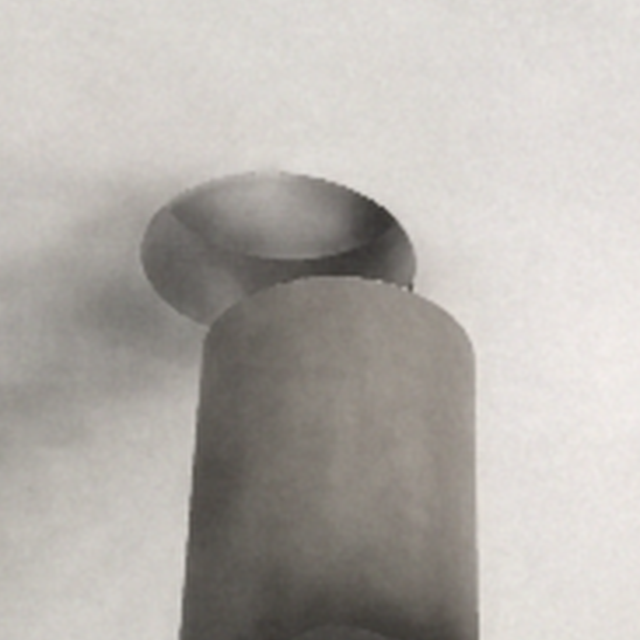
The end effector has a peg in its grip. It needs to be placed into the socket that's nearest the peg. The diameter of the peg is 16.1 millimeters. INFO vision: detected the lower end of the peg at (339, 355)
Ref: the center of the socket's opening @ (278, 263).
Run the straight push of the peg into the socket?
No. Shift the peg 4.0 mm to the left and 5.1 mm further from the camera. Then push it straight in.
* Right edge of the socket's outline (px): (414, 271)
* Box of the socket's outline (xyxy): [142, 175, 414, 343]
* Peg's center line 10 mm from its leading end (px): (334, 497)
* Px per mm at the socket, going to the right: 15.8
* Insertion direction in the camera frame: [-0.02, -0.81, 0.58]
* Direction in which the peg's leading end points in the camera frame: [-0.02, -0.81, 0.58]
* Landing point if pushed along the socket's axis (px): (344, 216)
